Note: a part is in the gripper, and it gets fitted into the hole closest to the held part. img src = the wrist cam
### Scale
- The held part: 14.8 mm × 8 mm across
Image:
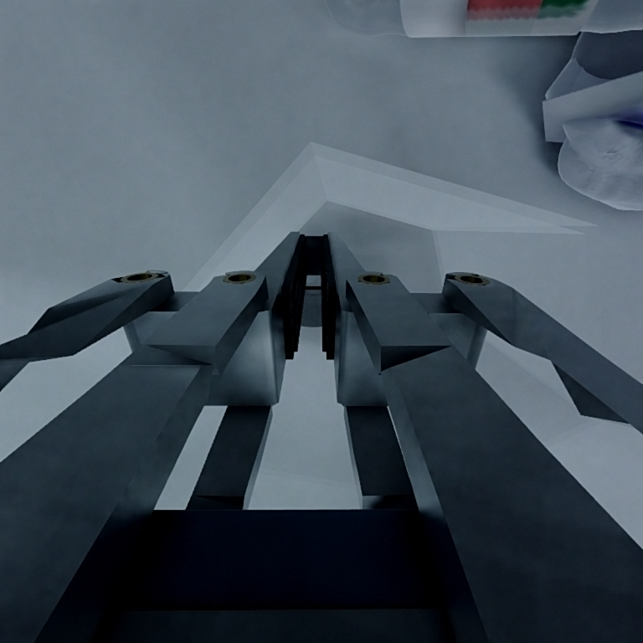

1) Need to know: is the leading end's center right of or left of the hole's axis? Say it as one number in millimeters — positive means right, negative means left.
0.1

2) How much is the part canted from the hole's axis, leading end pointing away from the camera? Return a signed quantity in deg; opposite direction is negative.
-11

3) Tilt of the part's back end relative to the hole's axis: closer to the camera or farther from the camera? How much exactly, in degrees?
Farther, 11°

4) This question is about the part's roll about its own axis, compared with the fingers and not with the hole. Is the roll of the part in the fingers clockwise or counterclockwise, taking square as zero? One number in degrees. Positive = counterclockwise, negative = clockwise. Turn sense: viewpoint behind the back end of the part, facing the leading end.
0

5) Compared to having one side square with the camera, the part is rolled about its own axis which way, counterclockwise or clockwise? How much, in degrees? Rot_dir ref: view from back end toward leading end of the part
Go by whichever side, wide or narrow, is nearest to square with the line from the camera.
Clockwise, 1°

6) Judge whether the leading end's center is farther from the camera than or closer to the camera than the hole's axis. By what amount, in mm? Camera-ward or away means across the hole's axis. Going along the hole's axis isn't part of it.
Hard to tell from this view: probably between 12.0 mm closer and 1.0 mm closer. I'd look again from closer, or from another side.

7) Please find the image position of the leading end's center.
(314, 275)

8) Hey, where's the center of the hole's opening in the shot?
(314, 287)

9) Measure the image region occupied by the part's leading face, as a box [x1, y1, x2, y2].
[299, 275, 328, 275]

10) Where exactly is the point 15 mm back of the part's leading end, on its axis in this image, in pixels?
(314, 244)

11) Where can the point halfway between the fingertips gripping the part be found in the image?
(313, 256)

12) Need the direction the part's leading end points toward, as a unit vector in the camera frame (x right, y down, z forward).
[0.00, 0.99, 0.14]

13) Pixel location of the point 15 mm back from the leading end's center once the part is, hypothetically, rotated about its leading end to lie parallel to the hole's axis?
(313, 244)

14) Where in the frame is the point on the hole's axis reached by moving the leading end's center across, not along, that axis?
(314, 274)

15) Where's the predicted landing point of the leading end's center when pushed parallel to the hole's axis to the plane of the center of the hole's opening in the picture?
(314, 289)

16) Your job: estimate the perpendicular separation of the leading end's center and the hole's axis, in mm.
3.3 mm
